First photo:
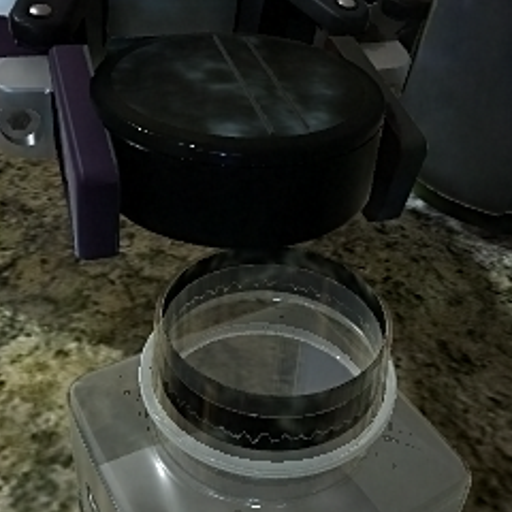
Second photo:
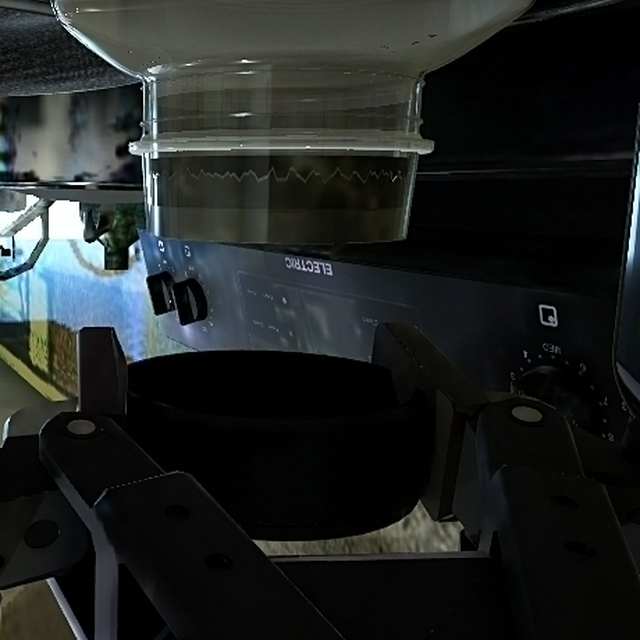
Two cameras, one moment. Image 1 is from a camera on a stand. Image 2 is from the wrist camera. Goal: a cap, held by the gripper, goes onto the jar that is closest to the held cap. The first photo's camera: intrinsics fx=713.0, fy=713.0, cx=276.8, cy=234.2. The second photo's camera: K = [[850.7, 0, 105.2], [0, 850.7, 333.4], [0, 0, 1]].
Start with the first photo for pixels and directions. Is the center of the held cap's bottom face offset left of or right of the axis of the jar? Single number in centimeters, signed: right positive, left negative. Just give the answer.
-1.0
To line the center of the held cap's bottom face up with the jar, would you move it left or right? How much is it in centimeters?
1.0 cm right
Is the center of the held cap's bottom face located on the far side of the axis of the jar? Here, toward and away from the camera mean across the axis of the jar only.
yes
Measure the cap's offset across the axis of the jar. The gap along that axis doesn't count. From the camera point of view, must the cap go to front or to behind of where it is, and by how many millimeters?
To front, 13 mm
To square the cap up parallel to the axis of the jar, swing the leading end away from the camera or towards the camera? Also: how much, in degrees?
0 deg
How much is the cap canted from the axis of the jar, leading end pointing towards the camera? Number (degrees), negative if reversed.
0
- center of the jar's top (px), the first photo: (275, 311)
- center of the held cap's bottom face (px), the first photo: (235, 170)
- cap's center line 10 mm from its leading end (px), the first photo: (237, 125)
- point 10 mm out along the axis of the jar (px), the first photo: (279, 272)
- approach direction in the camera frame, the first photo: [-0.08, 0.82, 0.57]
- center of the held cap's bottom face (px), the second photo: (263, 378)
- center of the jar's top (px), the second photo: (273, 235)
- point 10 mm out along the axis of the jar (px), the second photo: (271, 286)
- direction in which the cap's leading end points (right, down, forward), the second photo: [0.00, -0.98, -0.17]
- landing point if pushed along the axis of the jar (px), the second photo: (268, 240)
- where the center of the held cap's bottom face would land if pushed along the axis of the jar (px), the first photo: (229, 267)
